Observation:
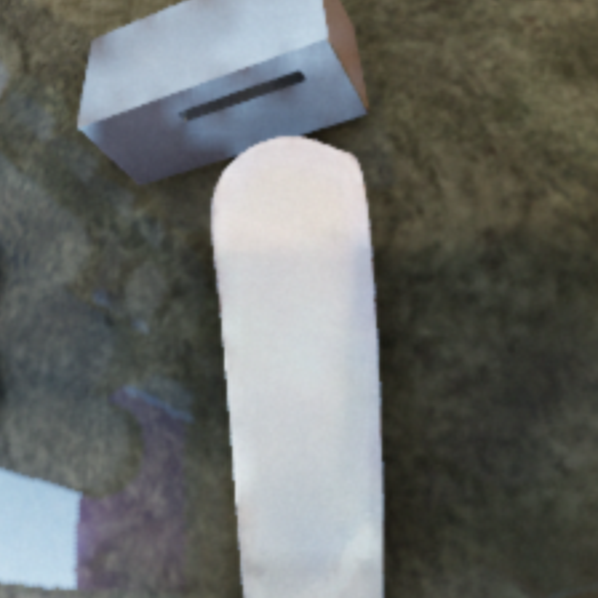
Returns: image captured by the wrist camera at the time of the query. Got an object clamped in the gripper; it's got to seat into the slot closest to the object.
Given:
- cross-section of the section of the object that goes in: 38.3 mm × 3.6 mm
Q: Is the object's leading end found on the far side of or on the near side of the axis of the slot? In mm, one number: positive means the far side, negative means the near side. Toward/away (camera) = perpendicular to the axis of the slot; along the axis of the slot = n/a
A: -2.9

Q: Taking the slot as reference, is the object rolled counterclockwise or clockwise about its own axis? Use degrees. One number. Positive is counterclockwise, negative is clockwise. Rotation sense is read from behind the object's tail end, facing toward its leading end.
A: -20.8

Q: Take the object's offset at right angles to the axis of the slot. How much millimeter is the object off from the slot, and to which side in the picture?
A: 11.8 mm to the right

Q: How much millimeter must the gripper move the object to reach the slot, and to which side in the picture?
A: 11.8 mm to the left

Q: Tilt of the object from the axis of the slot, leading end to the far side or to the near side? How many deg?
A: far side, 1.3°

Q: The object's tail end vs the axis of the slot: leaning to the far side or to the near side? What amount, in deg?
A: near side, 1.3°

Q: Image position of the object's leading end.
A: [285, 139]

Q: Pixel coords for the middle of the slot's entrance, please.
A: [240, 97]

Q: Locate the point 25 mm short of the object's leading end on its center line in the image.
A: [291, 219]

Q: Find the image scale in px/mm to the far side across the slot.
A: 2.3

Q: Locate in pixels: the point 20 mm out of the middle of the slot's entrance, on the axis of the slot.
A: [241, 152]

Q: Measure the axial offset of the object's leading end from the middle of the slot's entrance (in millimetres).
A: 18.6 mm

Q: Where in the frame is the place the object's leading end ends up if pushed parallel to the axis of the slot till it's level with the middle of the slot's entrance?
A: [281, 88]

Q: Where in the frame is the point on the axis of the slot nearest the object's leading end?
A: [241, 148]
